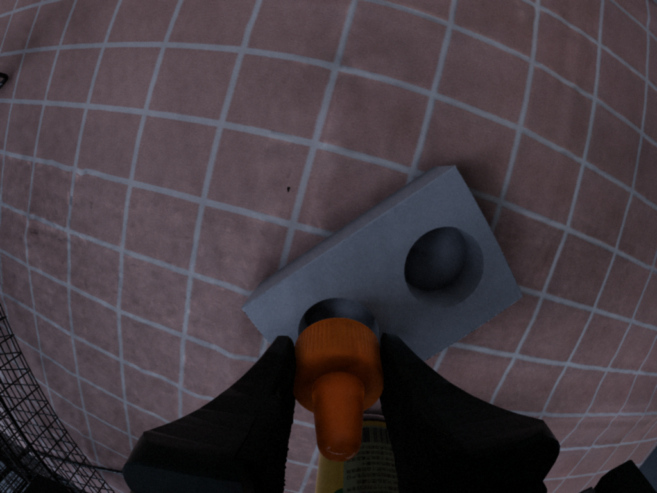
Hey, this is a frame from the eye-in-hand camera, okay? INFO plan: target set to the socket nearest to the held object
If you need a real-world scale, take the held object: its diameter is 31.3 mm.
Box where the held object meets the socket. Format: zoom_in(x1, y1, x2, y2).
zoom_in(220, 240, 460, 480)
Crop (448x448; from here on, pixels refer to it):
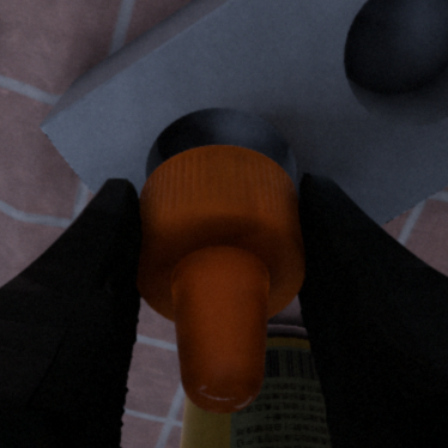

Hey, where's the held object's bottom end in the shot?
[218, 209]

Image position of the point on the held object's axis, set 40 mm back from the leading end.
[225, 374]

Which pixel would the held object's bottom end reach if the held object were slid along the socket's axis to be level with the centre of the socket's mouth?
[220, 176]

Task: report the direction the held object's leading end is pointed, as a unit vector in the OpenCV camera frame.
[0.00, -0.34, 0.94]

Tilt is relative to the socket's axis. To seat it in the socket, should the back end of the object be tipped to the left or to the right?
left

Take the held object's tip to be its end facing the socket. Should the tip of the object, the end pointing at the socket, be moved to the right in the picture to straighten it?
Yes

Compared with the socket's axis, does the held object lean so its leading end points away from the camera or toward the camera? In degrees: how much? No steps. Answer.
toward, 7°

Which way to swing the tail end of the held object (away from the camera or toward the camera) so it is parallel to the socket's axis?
toward

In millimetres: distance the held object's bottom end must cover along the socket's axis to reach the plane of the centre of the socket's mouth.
14.0 mm

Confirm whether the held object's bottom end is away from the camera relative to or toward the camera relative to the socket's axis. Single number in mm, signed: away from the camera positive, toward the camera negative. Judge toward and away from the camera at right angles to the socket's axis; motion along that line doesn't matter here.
-0.2
